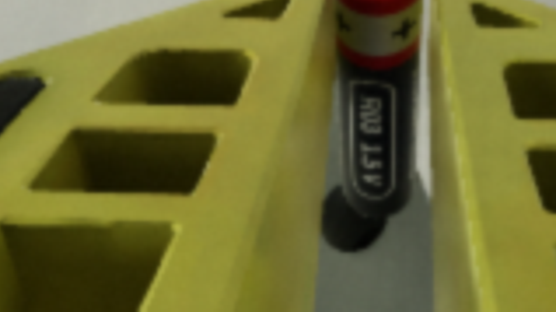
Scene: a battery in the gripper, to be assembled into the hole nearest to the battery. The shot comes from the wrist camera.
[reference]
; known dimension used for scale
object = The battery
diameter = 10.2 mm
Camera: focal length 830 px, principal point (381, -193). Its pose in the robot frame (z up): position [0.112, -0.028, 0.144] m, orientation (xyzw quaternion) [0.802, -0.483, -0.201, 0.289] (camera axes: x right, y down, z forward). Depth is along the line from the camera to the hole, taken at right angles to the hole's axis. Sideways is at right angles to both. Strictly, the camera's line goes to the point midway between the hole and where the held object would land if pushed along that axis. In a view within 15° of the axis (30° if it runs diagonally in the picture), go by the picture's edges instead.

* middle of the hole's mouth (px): (353, 214)
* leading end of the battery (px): (378, 185)
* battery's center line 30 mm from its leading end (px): (378, 44)
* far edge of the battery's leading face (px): (361, 155)
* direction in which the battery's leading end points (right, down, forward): [0.00, 0.81, 0.58]
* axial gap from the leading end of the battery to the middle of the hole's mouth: 0.0158 m
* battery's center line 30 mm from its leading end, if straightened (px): (313, 68)
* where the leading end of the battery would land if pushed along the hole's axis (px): (404, 232)
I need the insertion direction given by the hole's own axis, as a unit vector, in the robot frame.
[-0.75, -0.66, 0.00]
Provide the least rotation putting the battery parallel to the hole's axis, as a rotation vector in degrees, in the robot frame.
[4, -4, 14]
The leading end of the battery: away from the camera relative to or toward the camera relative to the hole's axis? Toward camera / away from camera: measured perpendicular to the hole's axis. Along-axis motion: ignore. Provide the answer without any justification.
toward
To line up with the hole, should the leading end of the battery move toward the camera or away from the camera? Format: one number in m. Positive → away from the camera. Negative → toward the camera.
0.0073
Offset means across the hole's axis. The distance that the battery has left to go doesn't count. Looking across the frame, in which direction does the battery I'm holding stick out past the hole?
To the right.
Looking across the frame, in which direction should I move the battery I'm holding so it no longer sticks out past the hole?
To the left.
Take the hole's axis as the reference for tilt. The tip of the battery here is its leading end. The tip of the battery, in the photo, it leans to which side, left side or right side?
left
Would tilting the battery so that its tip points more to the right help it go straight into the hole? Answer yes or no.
yes
